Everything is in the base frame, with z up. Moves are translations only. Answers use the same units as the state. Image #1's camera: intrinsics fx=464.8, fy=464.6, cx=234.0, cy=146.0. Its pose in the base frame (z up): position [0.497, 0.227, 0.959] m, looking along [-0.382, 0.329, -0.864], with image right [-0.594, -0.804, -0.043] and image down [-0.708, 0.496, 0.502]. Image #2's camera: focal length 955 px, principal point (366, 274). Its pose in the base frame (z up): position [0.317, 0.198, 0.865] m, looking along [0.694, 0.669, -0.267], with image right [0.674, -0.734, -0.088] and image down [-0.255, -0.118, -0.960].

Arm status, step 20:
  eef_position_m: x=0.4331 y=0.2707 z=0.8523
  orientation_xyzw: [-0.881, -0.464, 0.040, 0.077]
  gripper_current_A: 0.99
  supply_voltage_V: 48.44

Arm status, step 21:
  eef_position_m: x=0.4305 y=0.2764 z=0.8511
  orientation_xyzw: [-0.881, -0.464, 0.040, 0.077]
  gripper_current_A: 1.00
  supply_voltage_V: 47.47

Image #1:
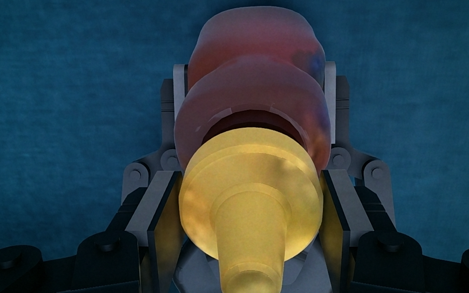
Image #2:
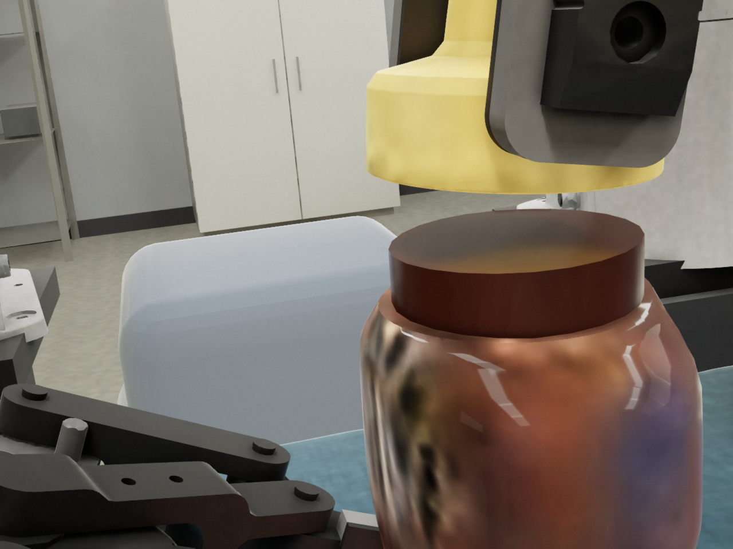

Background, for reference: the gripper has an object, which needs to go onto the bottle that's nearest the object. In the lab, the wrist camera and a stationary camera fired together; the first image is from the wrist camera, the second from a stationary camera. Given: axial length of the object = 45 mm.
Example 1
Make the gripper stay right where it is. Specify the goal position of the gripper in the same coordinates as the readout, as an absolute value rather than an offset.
x=0.4305 y=0.2764 z=0.8511
